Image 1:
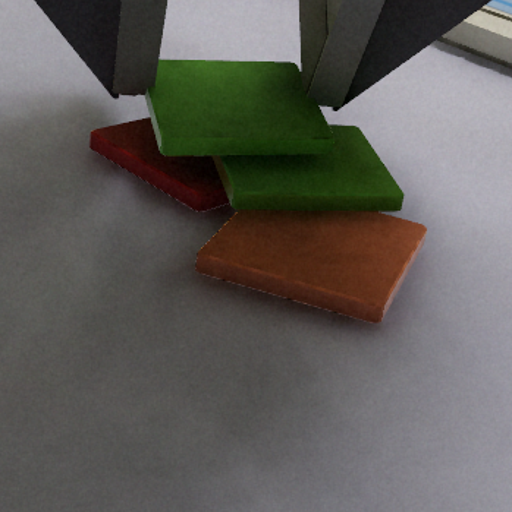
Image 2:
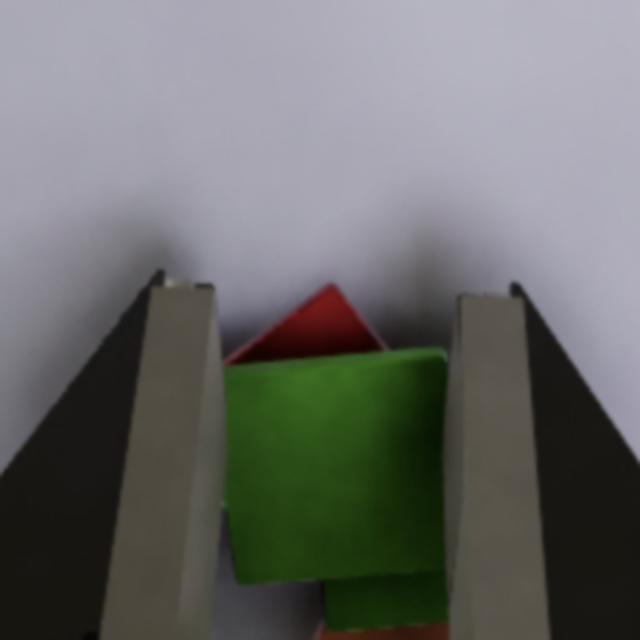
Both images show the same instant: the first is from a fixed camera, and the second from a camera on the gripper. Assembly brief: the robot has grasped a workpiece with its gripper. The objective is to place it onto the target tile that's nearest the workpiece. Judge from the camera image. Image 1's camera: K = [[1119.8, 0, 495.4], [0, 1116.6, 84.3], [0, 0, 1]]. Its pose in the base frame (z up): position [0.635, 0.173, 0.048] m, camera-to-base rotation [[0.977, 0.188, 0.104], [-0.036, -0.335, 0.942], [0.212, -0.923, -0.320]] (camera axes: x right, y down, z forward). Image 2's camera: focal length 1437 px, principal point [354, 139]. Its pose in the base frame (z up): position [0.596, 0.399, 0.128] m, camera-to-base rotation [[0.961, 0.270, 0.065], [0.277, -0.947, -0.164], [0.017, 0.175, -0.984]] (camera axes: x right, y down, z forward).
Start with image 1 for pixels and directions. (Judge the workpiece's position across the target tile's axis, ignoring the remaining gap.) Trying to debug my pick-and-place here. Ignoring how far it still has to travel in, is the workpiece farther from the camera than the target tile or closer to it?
Farther
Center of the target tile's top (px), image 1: [302, 155]
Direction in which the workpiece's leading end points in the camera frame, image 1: [-0.21, 0.88, 0.42]
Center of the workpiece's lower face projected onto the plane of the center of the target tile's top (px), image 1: [231, 128]
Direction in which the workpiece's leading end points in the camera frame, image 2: [0.01, -0.27, 0.96]
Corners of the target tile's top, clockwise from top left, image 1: [204, 118], [359, 124], [407, 195], [234, 192]
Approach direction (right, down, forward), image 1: [-0.21, 0.92, 0.32]
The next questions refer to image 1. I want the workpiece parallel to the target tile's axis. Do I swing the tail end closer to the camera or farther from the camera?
Farther
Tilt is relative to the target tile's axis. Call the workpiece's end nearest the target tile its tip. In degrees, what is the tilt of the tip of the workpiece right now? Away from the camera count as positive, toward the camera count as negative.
+6.1°
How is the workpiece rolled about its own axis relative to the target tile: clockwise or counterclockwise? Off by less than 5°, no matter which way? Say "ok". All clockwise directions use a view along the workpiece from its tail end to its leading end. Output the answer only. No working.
ok
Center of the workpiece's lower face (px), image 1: [233, 113]
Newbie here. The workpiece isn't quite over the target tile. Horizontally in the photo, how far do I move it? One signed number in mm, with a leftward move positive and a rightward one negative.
-11.5 mm
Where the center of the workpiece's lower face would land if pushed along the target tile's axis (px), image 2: [339, 452]
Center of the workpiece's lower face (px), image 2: [339, 461]
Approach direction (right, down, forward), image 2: [-0.02, -0.18, 0.98]
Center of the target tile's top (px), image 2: [428, 520]
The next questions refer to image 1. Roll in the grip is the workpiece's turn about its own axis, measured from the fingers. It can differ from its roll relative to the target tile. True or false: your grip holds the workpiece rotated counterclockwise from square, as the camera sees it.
True
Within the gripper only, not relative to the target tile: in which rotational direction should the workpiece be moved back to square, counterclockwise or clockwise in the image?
Clockwise
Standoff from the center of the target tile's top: 2.6 mm
